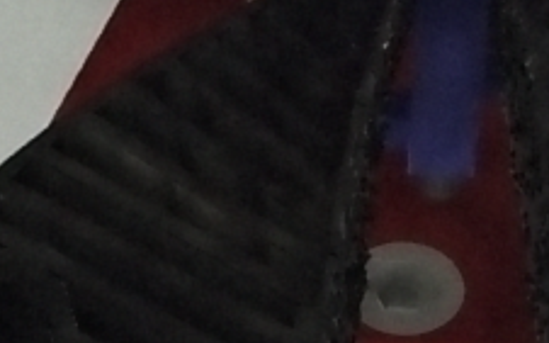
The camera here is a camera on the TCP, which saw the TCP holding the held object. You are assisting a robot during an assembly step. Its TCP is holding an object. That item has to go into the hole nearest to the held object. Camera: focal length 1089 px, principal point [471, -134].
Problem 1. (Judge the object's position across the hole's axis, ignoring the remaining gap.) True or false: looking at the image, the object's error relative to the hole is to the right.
True
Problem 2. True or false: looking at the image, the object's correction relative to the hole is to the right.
False
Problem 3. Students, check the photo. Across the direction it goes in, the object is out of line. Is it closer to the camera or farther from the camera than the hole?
Farther
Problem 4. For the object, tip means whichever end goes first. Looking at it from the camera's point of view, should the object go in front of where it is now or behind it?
front
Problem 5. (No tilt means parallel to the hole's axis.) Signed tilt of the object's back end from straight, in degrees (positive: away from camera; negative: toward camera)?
-14.0°
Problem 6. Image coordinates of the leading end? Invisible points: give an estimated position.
[438, 188]
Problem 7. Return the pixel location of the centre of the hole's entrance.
[404, 288]
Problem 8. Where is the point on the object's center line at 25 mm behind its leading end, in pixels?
[448, 56]
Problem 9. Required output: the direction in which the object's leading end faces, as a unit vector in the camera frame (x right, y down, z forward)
[-0.06, 0.78, 0.62]
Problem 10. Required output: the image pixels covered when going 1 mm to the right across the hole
8.1
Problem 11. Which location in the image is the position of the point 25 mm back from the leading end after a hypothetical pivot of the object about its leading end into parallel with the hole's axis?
[455, 21]
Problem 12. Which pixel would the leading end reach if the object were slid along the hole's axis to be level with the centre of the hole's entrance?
[433, 244]
